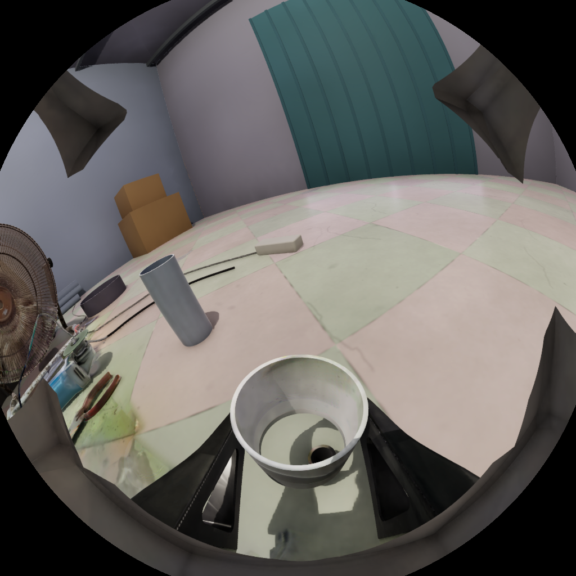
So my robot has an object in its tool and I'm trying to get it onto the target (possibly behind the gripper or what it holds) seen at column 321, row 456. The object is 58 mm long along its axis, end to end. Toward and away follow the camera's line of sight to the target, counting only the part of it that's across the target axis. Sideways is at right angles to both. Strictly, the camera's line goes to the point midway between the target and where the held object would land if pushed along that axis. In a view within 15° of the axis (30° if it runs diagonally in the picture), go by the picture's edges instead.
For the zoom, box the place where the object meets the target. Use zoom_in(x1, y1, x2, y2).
zoom_in(230, 380, 370, 520)
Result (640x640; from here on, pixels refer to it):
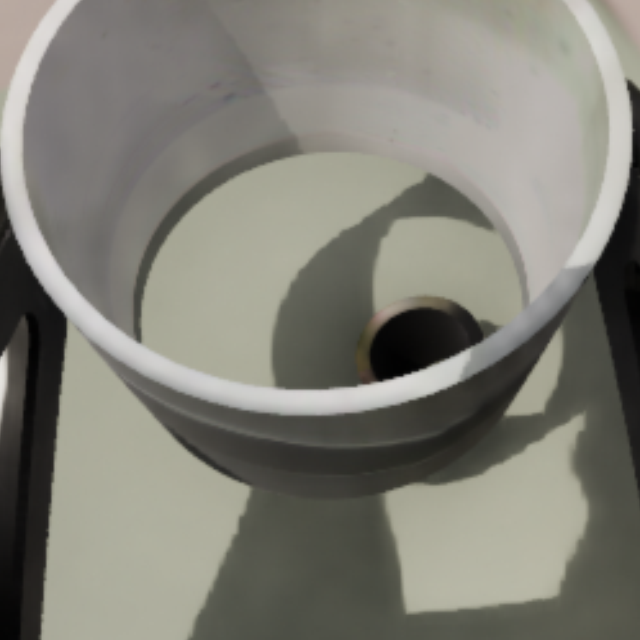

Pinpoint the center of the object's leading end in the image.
x=331, y=310

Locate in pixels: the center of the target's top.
x=419, y=351

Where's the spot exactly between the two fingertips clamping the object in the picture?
x=321, y=151

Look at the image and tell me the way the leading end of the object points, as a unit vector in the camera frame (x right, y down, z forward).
[0.08, 0.87, 0.49]

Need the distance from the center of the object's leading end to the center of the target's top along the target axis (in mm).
13.1 mm

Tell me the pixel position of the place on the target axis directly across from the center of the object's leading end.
x=403, y=330

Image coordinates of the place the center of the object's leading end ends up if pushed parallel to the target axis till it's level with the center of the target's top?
x=351, y=333

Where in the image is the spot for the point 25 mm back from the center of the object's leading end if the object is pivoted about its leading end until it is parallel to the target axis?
x=280, y=251

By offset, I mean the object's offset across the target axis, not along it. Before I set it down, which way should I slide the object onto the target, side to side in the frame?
Right

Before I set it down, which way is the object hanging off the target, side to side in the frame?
Left

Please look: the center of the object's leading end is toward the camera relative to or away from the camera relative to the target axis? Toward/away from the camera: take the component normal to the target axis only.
Away

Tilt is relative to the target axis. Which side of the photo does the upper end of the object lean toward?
The right.

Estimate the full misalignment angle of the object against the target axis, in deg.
11°
